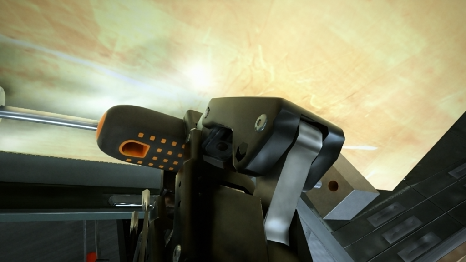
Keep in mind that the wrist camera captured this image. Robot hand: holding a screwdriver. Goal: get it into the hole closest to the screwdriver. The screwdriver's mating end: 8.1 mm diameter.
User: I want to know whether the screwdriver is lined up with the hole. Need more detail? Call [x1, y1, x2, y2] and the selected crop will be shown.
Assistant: [280, 140, 380, 240]
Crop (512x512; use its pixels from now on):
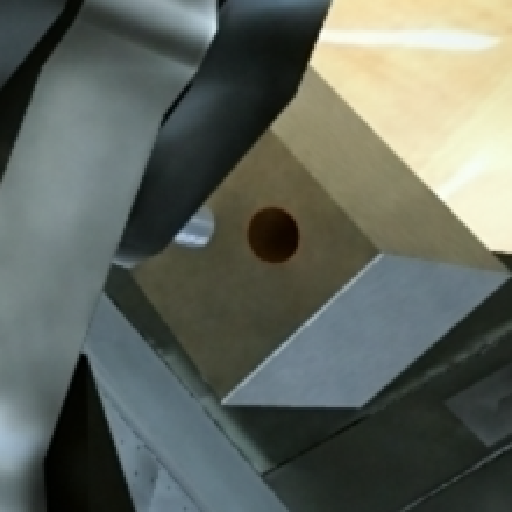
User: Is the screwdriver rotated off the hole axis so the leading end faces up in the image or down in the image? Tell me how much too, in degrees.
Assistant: 4 degrees down
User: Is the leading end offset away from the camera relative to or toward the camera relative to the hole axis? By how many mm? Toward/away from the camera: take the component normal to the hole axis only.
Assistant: 2.1 mm away
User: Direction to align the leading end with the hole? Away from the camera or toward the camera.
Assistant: toward
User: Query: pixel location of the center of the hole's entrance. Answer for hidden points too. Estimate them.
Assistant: (272, 235)
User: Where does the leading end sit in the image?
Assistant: (197, 225)
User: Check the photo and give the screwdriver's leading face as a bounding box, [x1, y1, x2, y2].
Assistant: [179, 202, 216, 248]
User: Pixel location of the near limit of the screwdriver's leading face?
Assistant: (216, 228)
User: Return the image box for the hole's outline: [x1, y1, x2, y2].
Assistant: [247, 207, 299, 263]
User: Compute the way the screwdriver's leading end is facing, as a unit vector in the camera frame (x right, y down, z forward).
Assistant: [0.82, 0.28, 0.49]
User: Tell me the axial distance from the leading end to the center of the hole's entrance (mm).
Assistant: 20.7
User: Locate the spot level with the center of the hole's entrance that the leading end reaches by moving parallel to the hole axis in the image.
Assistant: (262, 235)
